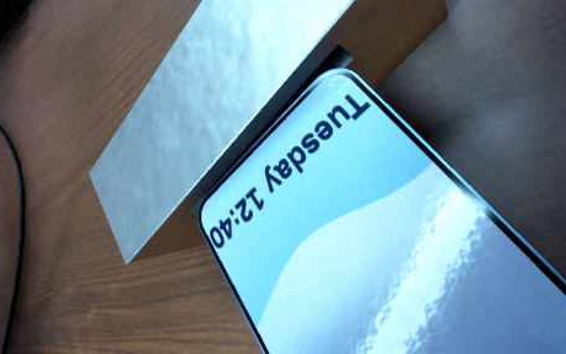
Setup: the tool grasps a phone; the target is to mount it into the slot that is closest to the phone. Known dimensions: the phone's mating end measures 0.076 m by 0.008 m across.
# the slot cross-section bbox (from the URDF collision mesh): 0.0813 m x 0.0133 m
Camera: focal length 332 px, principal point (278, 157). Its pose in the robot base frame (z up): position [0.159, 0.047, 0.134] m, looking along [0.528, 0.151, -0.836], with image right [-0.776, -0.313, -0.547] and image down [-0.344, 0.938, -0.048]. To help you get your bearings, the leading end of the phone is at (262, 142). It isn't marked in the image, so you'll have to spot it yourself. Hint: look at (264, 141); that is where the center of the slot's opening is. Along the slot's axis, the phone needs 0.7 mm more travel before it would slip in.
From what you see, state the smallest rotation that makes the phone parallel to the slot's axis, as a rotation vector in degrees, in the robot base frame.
[-1, -2, -1]
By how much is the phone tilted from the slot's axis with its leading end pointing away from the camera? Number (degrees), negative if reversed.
2
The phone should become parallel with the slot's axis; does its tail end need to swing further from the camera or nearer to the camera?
further
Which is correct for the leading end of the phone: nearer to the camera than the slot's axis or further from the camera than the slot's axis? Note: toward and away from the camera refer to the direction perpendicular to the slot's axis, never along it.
nearer
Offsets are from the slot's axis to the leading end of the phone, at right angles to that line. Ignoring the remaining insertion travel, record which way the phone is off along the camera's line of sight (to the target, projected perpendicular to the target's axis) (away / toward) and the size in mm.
Toward, 1.5 mm
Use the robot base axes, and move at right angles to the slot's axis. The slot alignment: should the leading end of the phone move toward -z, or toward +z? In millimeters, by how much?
1.6 mm -z
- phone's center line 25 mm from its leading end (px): (302, 199)
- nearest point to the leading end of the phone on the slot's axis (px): (265, 143)
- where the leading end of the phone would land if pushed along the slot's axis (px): (261, 141)
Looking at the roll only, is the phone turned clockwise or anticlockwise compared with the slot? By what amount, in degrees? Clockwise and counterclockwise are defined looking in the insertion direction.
5° clockwise
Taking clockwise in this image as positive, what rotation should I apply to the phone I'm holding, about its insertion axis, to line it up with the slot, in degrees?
-5°
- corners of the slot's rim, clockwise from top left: (338, 43), (354, 57), (212, 210), (187, 212)
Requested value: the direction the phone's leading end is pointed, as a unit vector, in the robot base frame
[0.89, -0.45, -0.04]
